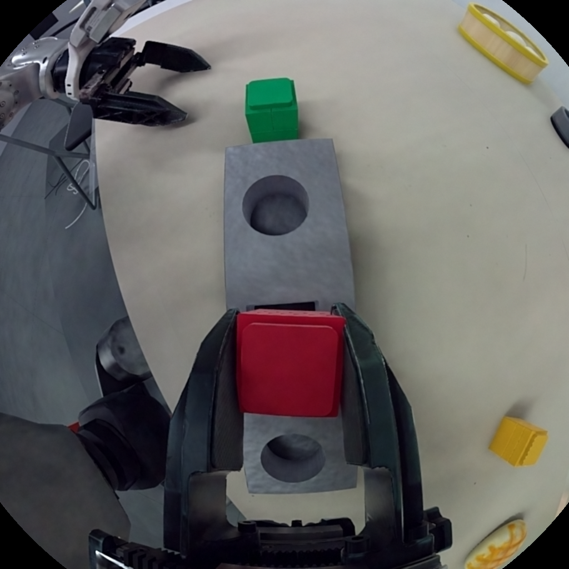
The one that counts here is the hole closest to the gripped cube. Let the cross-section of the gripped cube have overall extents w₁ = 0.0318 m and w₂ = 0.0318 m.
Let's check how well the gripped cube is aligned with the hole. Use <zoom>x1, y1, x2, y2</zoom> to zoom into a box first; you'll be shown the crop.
<zoom>220, 240, 380, 400</zoom>
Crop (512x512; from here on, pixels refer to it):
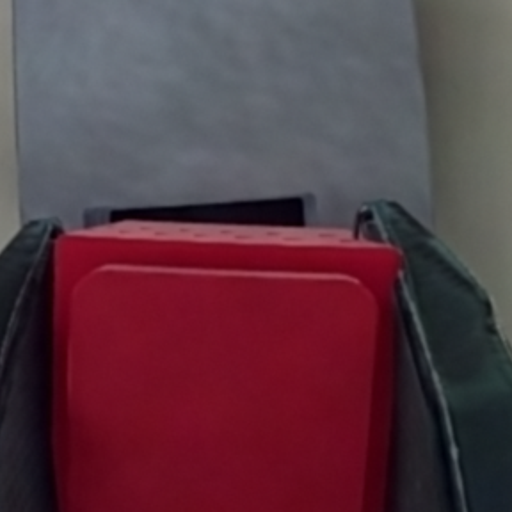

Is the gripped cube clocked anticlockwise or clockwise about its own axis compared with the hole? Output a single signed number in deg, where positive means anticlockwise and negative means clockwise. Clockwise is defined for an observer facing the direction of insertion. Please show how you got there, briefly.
Across its leading end, its midline runs from (118, 332) to (344, 342)
Matched to the hole, that would run from (118, 344) to (345, 330)
So it's rolled about 6° clockwise
Answer: -6

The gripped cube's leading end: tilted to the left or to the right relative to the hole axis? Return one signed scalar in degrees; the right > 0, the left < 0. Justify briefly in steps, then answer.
Leading end at (231, 338)
30 mm back along its center line: (223, 391)
If it were straight, that would be at (226, 383)
The difference has a component of 3.2 px to the left
At about 9.82 px/mm, that's 3.2 / 9.82 = 0.3 mm
Its tail end leans asin(0.3 / 30) = 1° that way, so its leading end points to the right
Answer: +1

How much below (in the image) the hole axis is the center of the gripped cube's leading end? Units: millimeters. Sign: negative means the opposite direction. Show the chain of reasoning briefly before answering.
Leading end at (231, 338), hole at (205, 317)
Gap along the axis ≈ 2.5 mm
Pushed straight in, it lands at (231, 336)
Its miss has a component of 18.5 px toward the bottom of the picture
Scale that way ≈ 6.9 px/mm
Offset = 18.5 / 6.9 = 2.7 mm
Answer: +2.7

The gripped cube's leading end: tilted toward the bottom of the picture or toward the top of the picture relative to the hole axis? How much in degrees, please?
2° up

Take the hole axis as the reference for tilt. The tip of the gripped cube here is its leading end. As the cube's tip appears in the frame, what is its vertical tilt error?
Tip tilted up

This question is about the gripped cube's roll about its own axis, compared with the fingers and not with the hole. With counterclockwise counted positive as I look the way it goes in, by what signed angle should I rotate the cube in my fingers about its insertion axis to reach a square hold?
5°

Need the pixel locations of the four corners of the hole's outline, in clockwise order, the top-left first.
(82, 207), (315, 192), (329, 422), (99, 434)

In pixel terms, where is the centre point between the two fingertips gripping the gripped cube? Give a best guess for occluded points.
(215, 218)

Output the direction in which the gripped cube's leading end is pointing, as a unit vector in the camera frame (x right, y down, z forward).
[0.06, 0.07, 1.00]

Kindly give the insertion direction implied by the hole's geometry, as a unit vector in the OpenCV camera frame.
[0.05, 0.10, 0.99]

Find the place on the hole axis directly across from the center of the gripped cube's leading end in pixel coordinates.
(204, 319)
